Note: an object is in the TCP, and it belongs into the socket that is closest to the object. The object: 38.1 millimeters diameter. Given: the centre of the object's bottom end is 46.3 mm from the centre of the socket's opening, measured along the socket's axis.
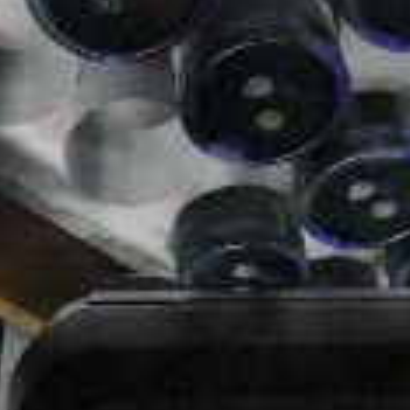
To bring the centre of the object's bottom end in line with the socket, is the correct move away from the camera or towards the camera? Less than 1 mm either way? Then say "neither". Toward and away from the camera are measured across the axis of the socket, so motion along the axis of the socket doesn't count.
Towards
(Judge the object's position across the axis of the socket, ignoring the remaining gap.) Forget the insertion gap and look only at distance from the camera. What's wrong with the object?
Too far from the camera.
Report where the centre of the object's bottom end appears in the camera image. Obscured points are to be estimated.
(139, 317)
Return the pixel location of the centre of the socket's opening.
(135, 158)
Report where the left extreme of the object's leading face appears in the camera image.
(61, 317)
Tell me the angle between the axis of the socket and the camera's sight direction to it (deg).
43°
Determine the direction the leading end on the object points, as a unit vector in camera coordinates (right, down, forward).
[0.01, -0.80, 0.60]
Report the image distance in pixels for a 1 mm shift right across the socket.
3.7
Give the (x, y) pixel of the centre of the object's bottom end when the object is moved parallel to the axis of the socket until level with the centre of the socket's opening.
(136, 183)
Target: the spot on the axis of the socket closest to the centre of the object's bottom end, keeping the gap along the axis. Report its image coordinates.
(138, 292)
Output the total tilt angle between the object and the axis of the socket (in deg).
4°
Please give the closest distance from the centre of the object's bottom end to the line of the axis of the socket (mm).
9.8 mm
